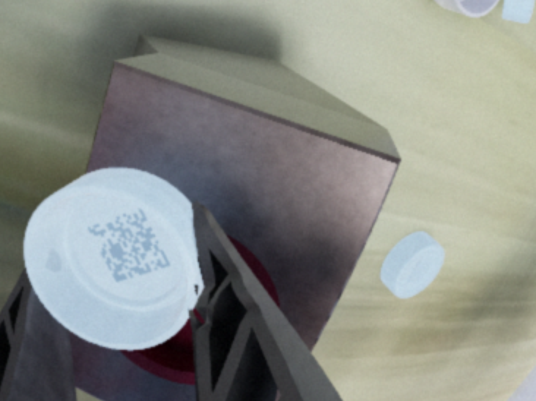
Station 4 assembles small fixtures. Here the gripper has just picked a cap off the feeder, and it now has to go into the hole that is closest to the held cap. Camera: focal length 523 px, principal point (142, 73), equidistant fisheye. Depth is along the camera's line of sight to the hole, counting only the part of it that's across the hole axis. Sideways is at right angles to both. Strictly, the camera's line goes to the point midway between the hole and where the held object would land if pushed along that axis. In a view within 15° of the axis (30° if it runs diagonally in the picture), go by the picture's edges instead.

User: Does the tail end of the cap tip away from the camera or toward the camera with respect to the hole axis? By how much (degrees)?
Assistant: Away, 1 degree
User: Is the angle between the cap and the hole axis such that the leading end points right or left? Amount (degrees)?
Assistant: Left, 1 degree
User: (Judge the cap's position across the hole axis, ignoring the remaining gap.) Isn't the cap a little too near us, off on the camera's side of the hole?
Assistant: Yes
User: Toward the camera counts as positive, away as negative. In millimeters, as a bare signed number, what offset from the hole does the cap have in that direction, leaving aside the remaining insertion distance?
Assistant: 14.7
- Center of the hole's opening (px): (182, 309)
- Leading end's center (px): (130, 245)
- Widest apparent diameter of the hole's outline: 159 px
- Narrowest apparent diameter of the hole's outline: 129 px
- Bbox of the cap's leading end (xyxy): [56, 165, 211, 315]
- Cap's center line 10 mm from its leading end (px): (109, 267)
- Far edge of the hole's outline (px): (143, 355)
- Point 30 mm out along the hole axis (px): (132, 388)
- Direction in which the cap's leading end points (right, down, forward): [0.35, -0.11, 0.93]
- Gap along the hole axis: 13.6 mm
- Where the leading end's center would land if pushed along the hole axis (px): (154, 220)
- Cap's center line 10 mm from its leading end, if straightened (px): (108, 266)
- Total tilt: 1 degree
